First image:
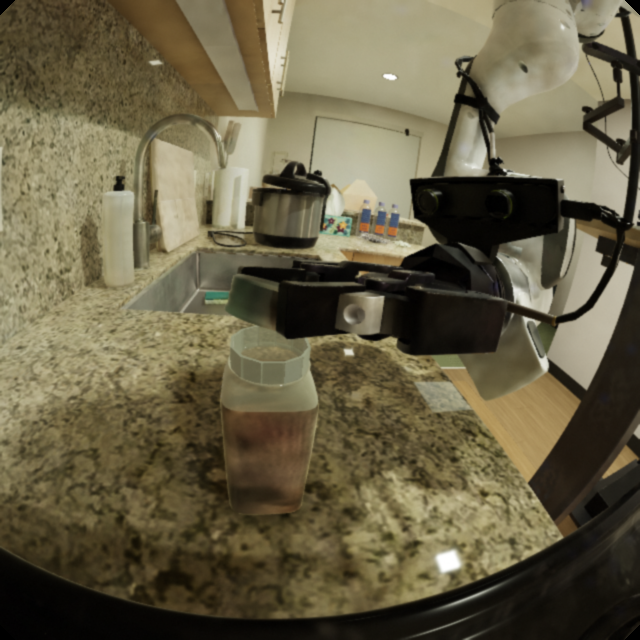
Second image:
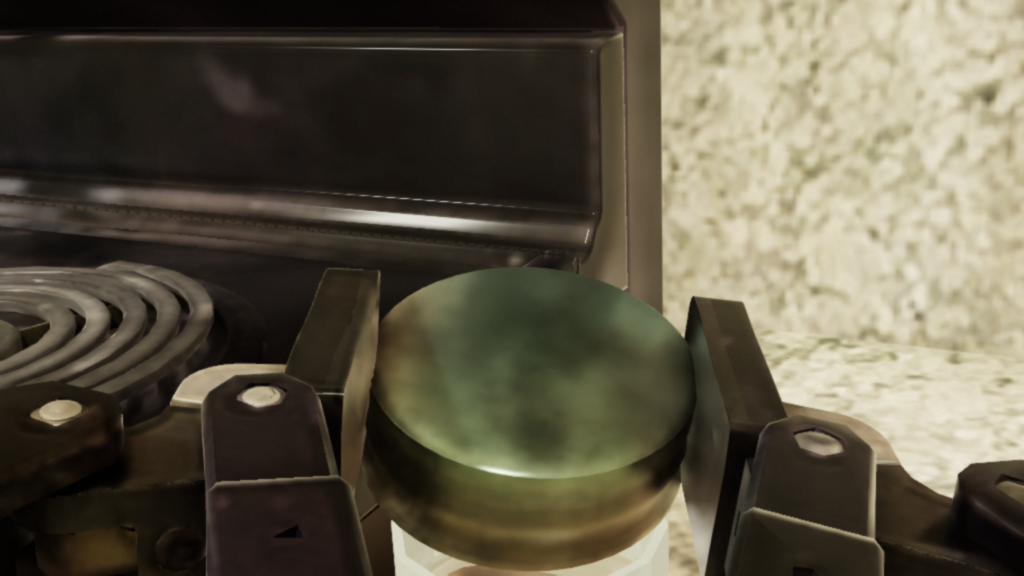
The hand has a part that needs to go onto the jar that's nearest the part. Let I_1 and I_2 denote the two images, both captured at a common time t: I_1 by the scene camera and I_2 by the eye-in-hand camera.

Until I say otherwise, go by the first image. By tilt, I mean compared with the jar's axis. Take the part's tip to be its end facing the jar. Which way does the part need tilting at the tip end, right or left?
Right
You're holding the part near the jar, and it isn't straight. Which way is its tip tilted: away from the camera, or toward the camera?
toward
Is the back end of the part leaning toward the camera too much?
No
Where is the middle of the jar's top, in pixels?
(270, 342)
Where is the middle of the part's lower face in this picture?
(271, 320)
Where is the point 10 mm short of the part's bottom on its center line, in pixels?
(277, 299)
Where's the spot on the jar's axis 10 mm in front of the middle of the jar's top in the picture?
(271, 323)
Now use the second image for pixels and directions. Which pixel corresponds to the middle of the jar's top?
(527, 522)
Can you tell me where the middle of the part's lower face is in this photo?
(522, 447)
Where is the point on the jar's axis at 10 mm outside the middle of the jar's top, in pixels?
(524, 458)
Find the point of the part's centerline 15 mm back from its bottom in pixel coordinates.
(531, 361)
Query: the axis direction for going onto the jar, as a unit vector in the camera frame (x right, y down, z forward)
[0.05, 0.95, 0.31]
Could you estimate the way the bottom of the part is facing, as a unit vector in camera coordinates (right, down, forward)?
[-0.07, 0.82, 0.56]
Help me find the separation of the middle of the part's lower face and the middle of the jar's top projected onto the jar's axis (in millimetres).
11.7 mm
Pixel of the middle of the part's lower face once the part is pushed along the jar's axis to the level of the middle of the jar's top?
(525, 522)
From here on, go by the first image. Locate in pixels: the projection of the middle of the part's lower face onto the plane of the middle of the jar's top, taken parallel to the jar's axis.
(270, 342)
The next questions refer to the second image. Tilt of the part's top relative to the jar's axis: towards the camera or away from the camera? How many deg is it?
Towards, 17°
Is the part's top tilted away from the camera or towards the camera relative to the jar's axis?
Towards
